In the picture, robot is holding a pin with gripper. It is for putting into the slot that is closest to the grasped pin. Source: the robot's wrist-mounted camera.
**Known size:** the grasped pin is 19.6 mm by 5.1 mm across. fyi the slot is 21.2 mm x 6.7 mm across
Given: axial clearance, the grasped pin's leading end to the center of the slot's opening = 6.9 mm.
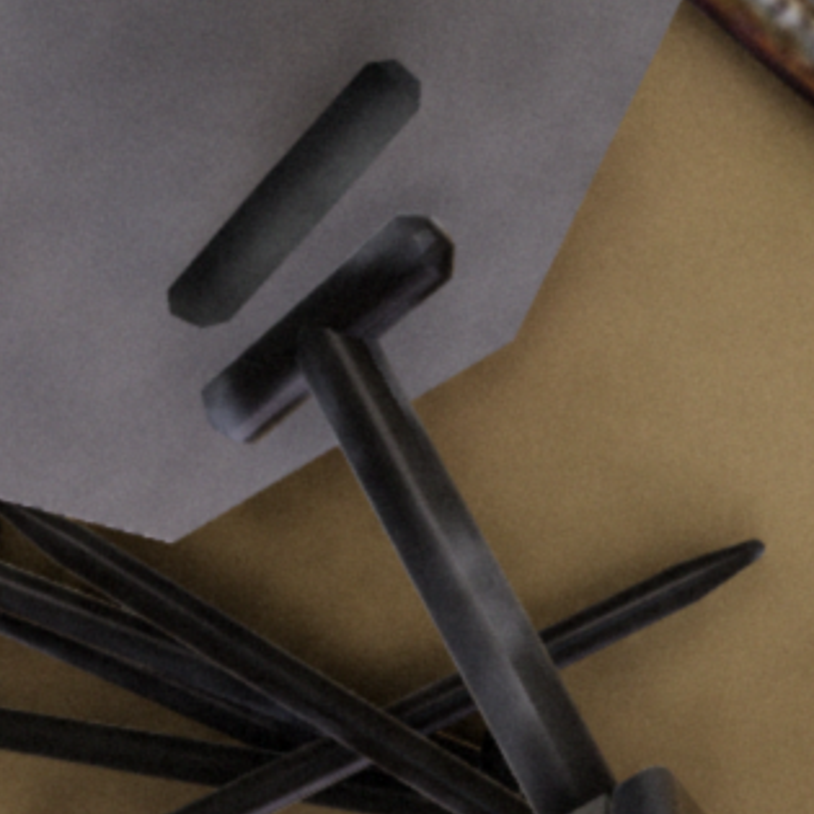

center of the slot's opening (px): (294, 198)
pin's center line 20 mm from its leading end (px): (459, 580)
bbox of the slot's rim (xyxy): [167, 61, 420, 324]
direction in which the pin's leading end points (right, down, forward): [-0.48, -0.86, 0.19]
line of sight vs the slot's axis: 51°
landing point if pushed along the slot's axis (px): (249, 228)
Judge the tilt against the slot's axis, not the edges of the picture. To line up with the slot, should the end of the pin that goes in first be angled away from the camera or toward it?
away
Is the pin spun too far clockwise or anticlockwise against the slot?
anticlockwise
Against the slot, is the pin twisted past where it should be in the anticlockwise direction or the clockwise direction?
anticlockwise
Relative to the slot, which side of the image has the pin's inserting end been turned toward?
Right
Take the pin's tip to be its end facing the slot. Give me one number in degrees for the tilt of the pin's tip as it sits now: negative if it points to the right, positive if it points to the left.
-11°
